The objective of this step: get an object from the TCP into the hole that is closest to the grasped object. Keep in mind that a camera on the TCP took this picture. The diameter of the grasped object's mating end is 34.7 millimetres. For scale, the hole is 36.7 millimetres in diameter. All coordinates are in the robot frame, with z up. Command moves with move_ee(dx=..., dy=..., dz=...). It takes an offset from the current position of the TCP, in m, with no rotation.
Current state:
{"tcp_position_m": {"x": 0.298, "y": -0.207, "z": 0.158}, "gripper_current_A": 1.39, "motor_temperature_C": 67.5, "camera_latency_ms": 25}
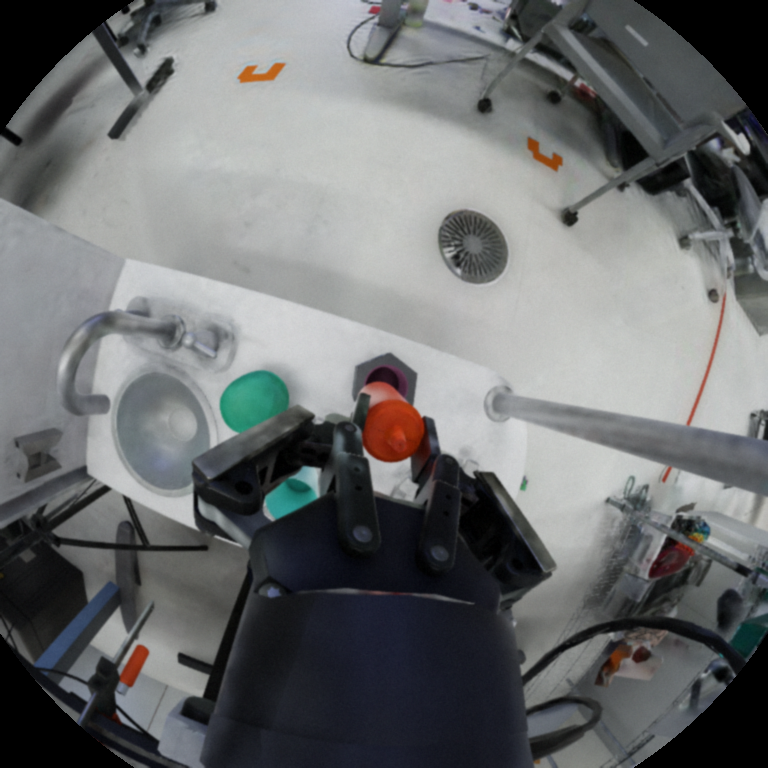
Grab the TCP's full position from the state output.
{"x": 0.298, "y": -0.207, "z": 0.158}

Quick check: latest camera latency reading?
25 ms

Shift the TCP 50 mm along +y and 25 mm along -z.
move_ee(dx=0.000, dy=0.050, dz=-0.025)
